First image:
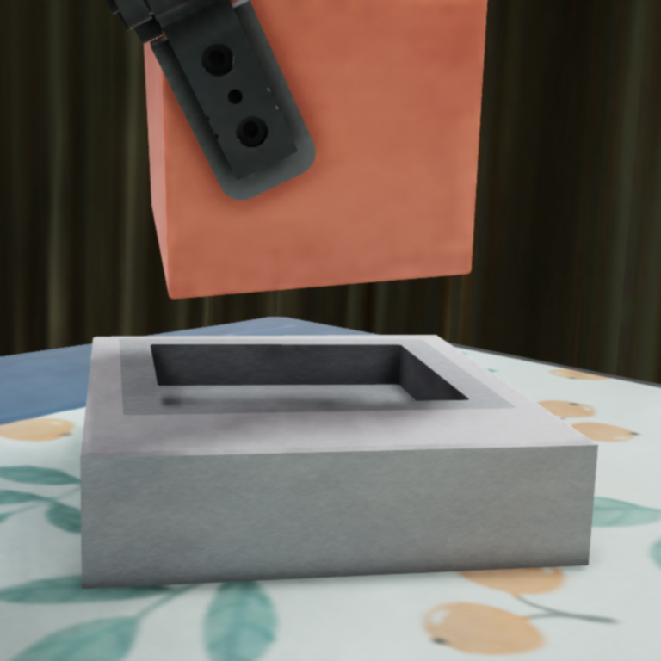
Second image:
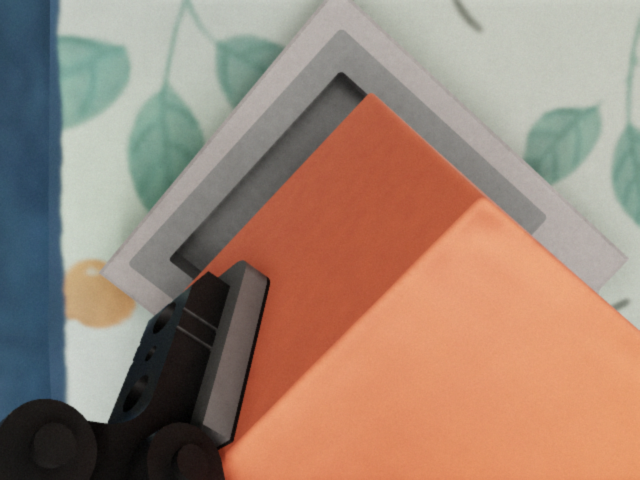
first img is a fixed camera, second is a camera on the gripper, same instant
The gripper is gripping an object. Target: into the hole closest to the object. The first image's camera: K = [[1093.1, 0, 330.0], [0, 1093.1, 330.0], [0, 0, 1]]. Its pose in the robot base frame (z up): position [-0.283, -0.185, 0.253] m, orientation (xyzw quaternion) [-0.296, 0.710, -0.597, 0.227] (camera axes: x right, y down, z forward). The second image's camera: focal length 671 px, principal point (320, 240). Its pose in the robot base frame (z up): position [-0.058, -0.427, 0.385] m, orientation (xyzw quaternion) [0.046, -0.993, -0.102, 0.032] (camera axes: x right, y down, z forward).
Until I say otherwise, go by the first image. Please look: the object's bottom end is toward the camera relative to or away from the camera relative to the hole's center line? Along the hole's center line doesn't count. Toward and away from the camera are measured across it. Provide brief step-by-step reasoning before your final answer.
The first image: leading end at (298, 238), hole at (295, 369)
The second image: leading end at (360, 281), hole at (339, 240)
Let g be the gap along the axis, d the offset away from the first image's camera, and s the offset to the right in the first image
s ≈ -0.1 mm
In the first image it looks 34.0 mm out along the axis: 0.98 g + 0.22 d = 34.0
In the second image it looks 11.4 mm out along the axis: 0.22 g - 0.93 d - 0.3 s = 11.4
Solving: g = 35.6 mm, d = -3.8 mm
=> toward
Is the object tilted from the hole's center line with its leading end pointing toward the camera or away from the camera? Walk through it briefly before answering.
If it were straight, the object would be seen about 84° from end-on
It's seen about 70° from end-on
Its back end leans 84 - 70 = 14° toward the camera, so its leading end points away from the camera
=> away
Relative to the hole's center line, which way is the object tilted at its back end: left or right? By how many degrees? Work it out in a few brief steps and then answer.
Leading end at (298, 238)
50 mm back along its center line: (294, 42)
If it were straight, that would be at (303, 39)
The difference has a component of 9.5 px left
At about 4.07 px/mm, that's 9.5 / 4.07 = 2.3 mm
Its back end leans asin(2.3 / 50) = 3° that way, so its leading end points right
=> 3° left
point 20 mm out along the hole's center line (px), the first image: (297, 296)
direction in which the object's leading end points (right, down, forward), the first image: [0.01, 0.91, 0.42]
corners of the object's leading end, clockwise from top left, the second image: (361, 82), (546, 251), (360, 436), (161, 313)
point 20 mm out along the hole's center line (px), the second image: (346, 255)
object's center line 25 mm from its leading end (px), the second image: (386, 335)
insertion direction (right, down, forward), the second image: [-0.05, -0.21, 0.98]
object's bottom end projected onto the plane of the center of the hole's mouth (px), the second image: (347, 249)
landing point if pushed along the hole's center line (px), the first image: (295, 372)
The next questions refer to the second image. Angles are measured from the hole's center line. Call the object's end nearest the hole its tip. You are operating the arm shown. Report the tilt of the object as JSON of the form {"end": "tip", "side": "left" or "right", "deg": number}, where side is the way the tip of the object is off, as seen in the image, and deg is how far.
{"end": "tip", "side": "left", "deg": 7}
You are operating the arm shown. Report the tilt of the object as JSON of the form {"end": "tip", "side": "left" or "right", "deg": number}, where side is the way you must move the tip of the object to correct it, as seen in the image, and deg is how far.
{"end": "tip", "side": "right", "deg": 7}
